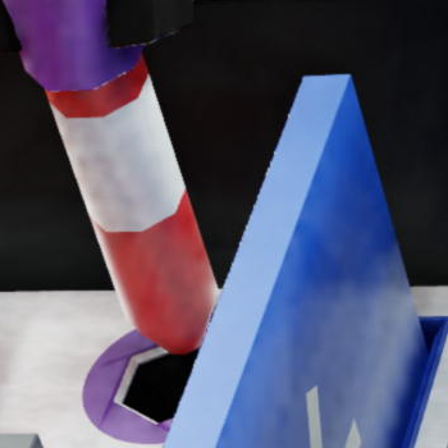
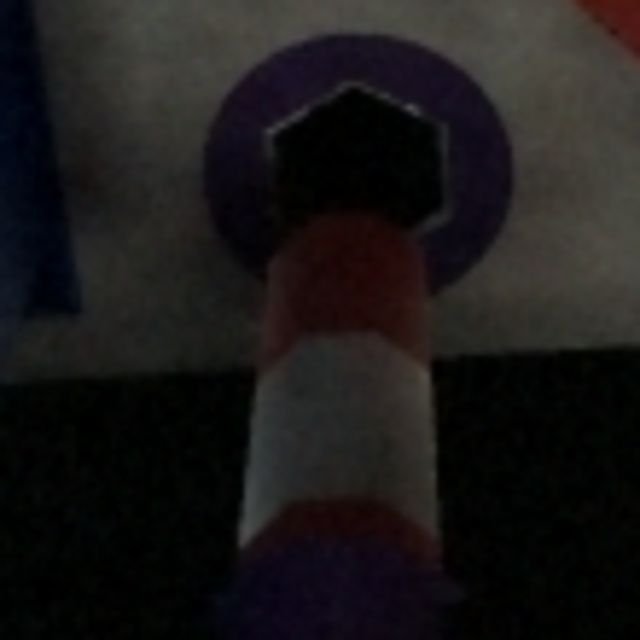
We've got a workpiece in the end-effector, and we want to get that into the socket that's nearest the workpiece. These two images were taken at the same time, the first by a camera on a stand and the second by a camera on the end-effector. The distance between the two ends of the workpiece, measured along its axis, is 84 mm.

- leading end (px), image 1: (184, 342)
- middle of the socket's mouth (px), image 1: (173, 376)
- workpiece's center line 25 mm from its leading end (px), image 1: (147, 233)
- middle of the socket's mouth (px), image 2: (358, 179)
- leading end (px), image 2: (351, 239)
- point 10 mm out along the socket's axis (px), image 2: (358, 222)
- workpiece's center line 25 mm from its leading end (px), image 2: (347, 365)
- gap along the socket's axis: 2.9 mm
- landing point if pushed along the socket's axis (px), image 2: (351, 226)
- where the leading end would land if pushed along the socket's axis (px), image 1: (188, 354)

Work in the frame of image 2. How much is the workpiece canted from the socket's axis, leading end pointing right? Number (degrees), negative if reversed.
1

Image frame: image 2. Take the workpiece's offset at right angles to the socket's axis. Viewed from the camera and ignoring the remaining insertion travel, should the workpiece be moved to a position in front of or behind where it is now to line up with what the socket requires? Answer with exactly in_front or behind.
in_front

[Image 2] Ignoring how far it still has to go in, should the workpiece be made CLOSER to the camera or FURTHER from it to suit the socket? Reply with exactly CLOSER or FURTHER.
CLOSER

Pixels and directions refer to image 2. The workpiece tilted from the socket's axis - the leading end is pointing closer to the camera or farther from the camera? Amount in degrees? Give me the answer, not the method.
0 degrees

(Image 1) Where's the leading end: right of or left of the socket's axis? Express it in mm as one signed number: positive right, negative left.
3.8

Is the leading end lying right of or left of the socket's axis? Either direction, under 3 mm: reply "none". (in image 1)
right
